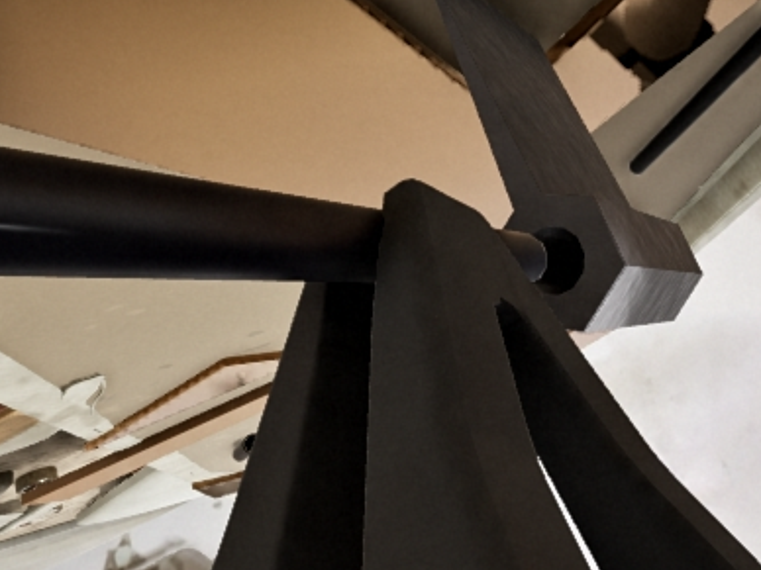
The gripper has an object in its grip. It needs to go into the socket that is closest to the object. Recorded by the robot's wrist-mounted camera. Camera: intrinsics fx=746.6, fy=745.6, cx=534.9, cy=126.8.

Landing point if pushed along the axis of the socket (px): (568, 263)
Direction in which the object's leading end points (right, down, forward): [0.41, 0.20, 0.89]
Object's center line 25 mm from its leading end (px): (436, 251)
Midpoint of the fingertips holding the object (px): (403, 217)
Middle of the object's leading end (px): (527, 259)
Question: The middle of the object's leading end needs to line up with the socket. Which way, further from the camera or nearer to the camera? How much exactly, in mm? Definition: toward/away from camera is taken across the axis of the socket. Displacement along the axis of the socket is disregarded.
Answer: 2.9 mm further
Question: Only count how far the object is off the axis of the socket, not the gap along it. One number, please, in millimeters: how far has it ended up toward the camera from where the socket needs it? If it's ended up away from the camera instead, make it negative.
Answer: +2.9 mm
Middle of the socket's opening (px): (552, 260)
